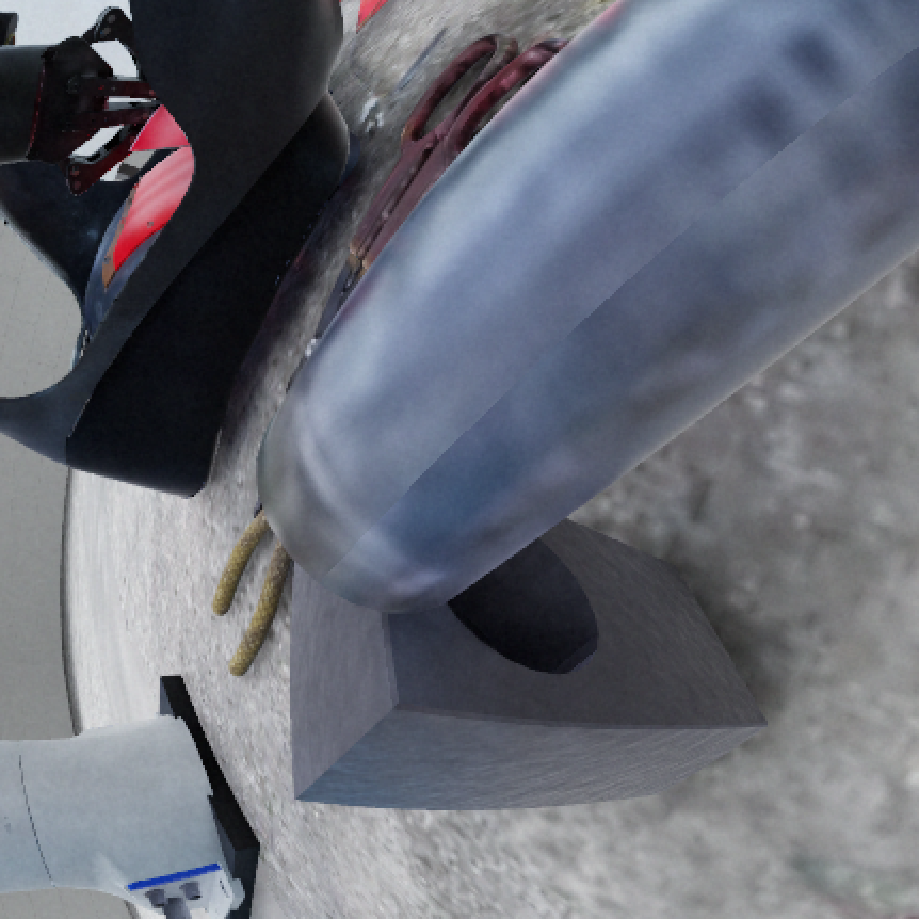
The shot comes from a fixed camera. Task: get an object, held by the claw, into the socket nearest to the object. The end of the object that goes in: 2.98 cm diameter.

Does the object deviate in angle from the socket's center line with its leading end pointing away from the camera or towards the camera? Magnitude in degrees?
Away, 10°

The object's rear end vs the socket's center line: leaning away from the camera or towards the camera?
Towards

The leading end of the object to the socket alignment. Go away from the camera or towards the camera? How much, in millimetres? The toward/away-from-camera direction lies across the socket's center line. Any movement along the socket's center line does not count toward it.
Away, 12 mm

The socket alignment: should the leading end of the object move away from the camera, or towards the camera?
Away

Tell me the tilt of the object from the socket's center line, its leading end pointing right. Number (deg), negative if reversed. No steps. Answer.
-7

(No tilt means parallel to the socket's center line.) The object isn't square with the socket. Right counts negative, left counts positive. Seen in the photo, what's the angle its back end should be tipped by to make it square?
7°

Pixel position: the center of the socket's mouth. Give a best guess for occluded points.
(516, 582)

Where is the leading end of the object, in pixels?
(376, 495)

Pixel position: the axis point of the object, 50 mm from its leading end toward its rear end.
(724, 158)

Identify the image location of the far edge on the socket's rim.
(539, 538)

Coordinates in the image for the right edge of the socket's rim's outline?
(598, 647)

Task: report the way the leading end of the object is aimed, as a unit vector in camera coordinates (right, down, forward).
[-0.69, 0.56, 0.45]

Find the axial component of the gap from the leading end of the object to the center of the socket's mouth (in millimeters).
4 mm

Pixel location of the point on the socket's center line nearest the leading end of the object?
(533, 565)

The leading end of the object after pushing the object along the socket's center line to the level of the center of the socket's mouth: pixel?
(361, 516)

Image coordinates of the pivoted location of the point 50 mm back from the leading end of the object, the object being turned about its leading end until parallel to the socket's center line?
(669, 135)
